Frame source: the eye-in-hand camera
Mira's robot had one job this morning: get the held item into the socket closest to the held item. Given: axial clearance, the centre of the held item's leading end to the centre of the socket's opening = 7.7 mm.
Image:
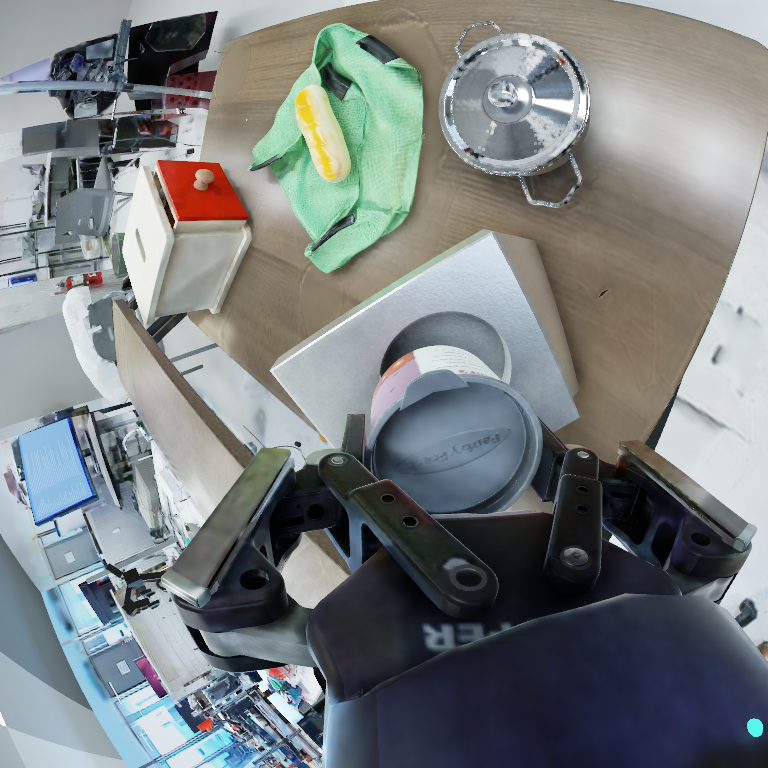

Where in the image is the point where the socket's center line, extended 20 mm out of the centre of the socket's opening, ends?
[453, 395]
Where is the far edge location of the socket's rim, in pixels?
[461, 431]
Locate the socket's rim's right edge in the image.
[511, 358]
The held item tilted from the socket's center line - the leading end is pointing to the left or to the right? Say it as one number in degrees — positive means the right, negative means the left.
-3
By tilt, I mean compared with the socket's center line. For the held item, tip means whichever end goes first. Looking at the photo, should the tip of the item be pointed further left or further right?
It should be pointed further right.
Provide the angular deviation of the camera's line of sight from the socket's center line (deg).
26 degrees
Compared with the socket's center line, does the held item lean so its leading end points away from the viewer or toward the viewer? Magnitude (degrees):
Away, 4 degrees
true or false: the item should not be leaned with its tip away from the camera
true
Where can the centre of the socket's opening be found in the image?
[447, 376]
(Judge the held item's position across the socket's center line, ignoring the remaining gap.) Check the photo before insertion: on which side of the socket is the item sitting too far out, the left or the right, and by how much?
The left, 9.2 mm
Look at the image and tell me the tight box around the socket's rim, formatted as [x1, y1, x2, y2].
[379, 311, 511, 433]
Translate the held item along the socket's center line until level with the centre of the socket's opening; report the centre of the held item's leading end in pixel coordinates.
[434, 399]
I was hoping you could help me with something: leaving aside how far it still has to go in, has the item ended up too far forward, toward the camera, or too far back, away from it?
back
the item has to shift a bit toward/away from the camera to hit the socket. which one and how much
toward, 9.9 mm
